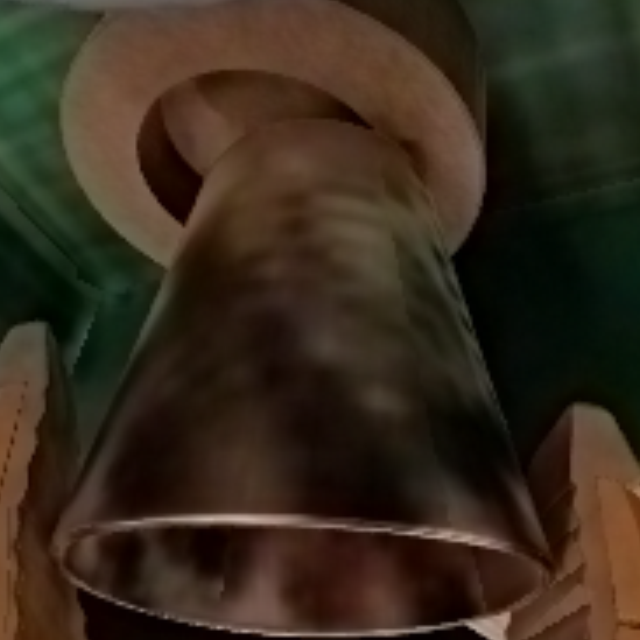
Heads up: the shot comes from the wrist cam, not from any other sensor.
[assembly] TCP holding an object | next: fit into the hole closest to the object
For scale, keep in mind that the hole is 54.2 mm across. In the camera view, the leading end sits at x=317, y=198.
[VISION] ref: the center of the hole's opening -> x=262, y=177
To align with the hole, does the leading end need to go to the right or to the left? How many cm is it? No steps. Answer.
Left, 1.2 cm
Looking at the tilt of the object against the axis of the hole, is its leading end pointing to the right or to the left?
Left
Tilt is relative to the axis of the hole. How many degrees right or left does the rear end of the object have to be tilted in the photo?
7° left.
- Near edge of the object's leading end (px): x=342, y=116
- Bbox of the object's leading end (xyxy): [207, 114, 428, 266]
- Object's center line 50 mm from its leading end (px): x=306, y=430
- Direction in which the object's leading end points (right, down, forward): [0.01, -0.72, 0.69]
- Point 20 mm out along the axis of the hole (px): x=239, y=251
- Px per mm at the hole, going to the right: 4.9
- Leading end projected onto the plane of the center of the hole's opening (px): x=320, y=183
